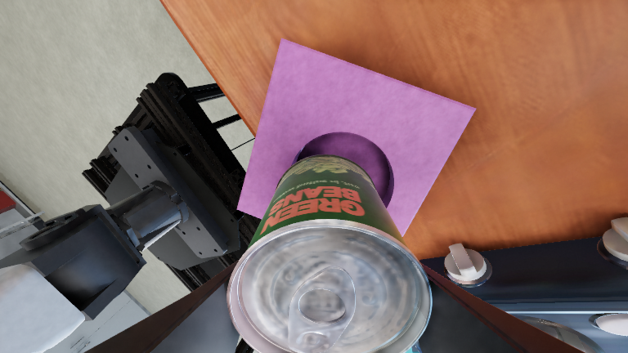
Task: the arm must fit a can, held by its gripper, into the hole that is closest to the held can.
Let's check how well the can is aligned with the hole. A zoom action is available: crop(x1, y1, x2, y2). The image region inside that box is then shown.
crop(220, 13, 560, 353)
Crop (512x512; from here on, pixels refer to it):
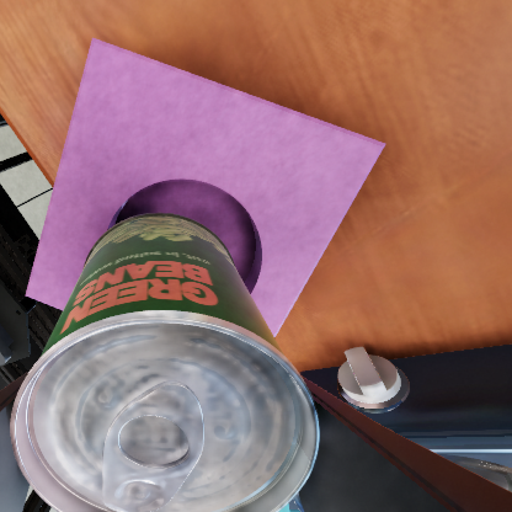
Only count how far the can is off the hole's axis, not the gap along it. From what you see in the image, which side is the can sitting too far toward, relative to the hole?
The left
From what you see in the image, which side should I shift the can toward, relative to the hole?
The right
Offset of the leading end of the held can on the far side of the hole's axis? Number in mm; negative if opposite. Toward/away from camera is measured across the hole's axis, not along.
+12.9
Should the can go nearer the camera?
Yes
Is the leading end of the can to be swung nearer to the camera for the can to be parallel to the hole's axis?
No
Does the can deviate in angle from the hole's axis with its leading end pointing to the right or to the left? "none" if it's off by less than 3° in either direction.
Left
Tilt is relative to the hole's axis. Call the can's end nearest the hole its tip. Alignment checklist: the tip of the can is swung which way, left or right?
left
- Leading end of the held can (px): (158,286)
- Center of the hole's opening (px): (179,259)
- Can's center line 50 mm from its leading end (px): (160,361)
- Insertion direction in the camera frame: [0.15, -0.28, 0.95]
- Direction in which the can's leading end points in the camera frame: [0.04, -0.35, 0.94]
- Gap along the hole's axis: 5.8 mm
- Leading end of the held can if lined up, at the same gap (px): (179,263)
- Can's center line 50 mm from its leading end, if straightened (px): (141,351)
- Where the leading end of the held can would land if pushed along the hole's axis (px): (159,281)
